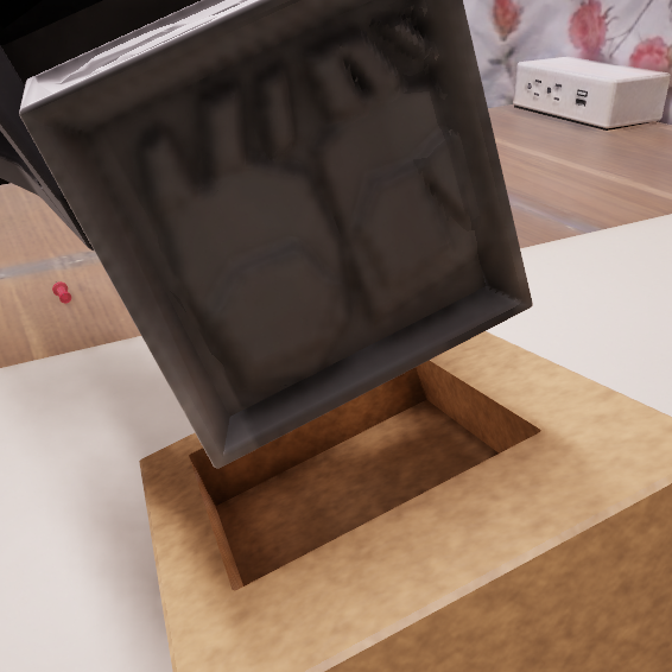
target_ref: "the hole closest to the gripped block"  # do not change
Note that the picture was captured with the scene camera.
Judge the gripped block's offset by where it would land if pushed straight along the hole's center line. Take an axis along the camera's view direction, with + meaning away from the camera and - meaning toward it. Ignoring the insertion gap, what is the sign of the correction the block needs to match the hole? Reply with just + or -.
+
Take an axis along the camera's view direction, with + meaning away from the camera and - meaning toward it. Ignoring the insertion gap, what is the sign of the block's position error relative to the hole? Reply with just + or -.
-
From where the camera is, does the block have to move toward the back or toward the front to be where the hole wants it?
back
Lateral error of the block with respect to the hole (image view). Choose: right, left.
Right
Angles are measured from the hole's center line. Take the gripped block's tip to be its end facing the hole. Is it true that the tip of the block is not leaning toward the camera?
Yes
